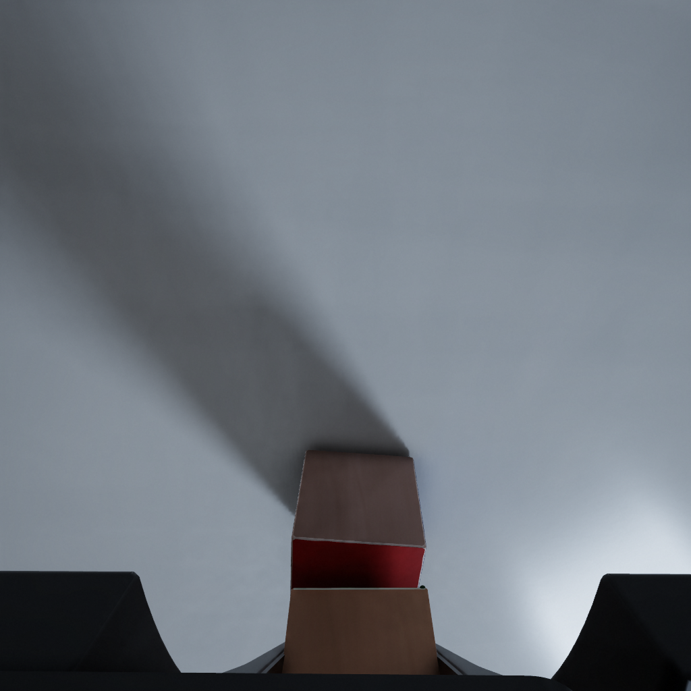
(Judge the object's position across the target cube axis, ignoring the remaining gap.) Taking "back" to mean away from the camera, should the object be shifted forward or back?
forward
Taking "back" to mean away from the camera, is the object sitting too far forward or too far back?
too far back
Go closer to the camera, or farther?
Closer.
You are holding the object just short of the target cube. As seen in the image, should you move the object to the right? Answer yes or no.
No
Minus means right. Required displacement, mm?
1.8 mm
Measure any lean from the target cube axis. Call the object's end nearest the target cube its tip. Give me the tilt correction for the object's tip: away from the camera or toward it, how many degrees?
Away from the camera, 4°
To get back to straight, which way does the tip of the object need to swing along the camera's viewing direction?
Away from the camera
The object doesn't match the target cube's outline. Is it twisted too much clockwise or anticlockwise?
anticlockwise
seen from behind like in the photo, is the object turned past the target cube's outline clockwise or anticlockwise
anticlockwise
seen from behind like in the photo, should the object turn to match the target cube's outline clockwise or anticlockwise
clockwise
